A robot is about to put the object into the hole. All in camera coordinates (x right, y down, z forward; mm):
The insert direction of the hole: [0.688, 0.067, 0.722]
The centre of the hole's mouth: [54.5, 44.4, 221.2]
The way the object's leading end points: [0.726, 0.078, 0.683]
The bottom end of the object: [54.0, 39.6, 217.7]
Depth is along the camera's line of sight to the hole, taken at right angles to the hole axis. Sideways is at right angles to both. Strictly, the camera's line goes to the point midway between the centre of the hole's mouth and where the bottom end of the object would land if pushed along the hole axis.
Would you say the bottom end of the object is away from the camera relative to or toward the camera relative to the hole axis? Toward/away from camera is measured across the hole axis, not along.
Toward
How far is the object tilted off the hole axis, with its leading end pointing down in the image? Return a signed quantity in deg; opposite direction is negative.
+1.4
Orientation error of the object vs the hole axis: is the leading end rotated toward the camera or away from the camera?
Toward
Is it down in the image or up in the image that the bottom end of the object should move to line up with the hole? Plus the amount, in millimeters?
3.9 mm down
